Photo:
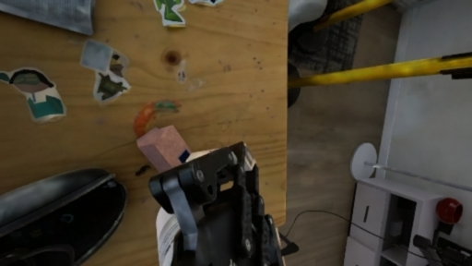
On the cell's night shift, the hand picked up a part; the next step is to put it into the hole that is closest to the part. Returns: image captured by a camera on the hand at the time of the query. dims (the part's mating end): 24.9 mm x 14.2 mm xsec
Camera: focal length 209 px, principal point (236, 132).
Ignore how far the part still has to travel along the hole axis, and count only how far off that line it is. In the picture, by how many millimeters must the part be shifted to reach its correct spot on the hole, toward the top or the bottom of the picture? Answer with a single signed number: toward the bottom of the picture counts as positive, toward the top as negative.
-4 mm
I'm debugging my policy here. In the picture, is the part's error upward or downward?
Downward
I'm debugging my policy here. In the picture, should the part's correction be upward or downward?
Upward
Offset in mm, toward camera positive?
3 mm
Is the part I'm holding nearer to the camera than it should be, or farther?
It's nearer than it should be.
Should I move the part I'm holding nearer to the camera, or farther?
I should move it farther.
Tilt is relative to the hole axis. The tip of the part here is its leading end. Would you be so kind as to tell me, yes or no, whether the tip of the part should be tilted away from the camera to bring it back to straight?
Yes
